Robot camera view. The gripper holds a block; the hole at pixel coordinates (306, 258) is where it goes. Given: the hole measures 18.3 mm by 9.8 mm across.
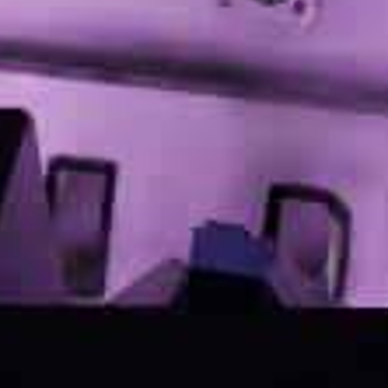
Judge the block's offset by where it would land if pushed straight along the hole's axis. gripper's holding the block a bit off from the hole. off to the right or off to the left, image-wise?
to the left
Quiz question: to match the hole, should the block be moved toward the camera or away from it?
Away from it
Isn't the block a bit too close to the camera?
Yes
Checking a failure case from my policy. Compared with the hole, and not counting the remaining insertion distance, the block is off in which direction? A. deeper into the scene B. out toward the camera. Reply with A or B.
B
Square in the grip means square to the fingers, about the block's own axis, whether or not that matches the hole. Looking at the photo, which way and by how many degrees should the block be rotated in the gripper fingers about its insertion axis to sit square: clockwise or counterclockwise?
counterclockwise, 9.5°
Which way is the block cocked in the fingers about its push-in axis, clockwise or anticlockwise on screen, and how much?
clockwise, 9.5°
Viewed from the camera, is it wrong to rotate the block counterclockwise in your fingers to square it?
No
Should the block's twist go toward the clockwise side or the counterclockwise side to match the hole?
counterclockwise
